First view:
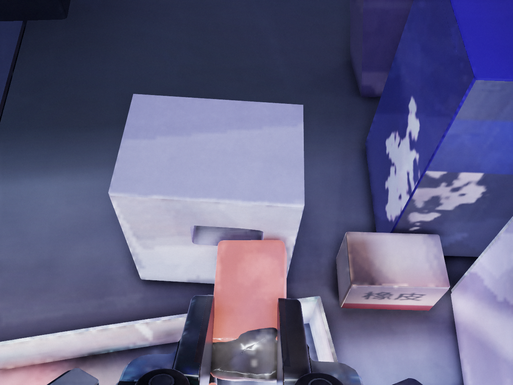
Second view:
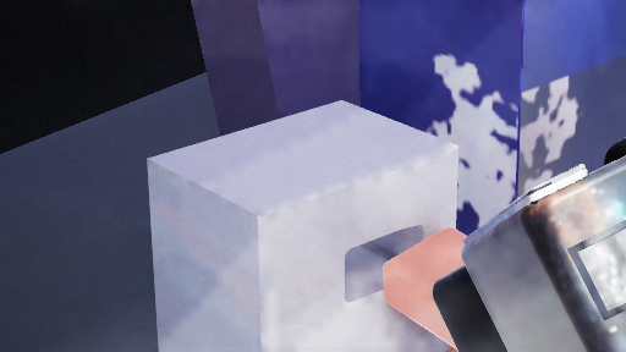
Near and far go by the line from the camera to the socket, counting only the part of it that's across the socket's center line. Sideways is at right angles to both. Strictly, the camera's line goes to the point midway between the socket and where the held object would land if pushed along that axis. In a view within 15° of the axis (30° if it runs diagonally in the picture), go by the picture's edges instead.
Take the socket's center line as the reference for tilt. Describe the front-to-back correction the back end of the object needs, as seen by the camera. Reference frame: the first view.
Leaning toward the camera

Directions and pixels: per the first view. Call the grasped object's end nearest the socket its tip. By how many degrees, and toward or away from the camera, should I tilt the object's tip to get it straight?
7 degrees, away from the camera.

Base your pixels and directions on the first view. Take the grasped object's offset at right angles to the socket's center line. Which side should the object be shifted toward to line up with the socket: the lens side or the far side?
the lens side

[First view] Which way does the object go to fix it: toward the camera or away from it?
Toward the camera, 1.9 mm.

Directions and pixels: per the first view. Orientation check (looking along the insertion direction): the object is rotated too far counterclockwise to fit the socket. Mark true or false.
True

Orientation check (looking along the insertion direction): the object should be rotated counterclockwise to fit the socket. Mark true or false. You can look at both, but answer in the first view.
False

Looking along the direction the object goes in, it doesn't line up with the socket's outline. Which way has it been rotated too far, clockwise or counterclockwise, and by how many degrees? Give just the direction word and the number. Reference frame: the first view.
counterclockwise 10

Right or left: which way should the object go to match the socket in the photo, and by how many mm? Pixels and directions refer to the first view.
Left, 8.8 mm
